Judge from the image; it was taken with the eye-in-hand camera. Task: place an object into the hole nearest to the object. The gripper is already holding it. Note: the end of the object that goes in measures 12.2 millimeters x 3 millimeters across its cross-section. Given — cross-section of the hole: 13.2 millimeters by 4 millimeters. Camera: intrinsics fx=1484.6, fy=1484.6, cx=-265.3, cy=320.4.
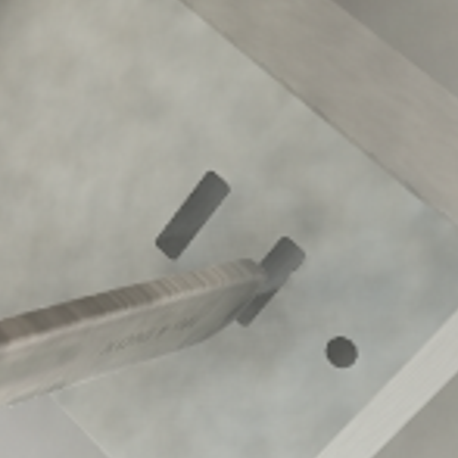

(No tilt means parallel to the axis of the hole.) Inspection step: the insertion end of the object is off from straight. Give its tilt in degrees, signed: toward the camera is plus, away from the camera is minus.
-5°
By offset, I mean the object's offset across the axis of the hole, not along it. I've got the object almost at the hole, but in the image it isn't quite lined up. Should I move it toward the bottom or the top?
top
